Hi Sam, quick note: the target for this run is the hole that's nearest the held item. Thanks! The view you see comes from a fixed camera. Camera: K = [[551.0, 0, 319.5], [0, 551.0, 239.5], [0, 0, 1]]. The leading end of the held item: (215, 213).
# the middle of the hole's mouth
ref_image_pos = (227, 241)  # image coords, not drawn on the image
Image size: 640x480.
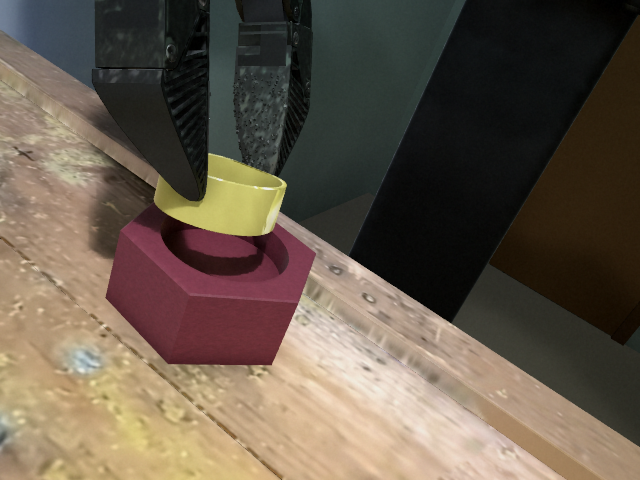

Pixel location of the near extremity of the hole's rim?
(216, 277)

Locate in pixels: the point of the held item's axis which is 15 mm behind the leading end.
(224, 180)

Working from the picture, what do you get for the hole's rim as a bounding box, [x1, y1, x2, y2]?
[160, 207, 289, 282]

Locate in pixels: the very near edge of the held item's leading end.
(207, 231)

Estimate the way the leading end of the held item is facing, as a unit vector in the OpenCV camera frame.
[-0.30, 0.91, 0.28]

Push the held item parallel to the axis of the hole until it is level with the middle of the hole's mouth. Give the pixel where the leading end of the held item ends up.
(209, 233)

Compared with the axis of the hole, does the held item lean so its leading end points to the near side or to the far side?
Near side

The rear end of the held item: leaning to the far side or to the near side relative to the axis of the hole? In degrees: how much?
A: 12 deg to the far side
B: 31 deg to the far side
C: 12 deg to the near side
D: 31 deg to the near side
A

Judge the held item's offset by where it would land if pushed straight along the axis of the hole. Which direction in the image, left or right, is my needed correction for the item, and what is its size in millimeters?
Right, 8.4 mm

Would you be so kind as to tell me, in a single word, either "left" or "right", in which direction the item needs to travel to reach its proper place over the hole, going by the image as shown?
right

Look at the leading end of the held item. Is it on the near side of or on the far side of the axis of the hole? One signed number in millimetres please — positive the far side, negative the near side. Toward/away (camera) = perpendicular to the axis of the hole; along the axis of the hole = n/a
+2.5

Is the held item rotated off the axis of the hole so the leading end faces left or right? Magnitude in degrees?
2 deg right

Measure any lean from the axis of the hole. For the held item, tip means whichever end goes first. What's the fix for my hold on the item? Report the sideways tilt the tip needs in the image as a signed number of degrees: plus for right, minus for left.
-2°
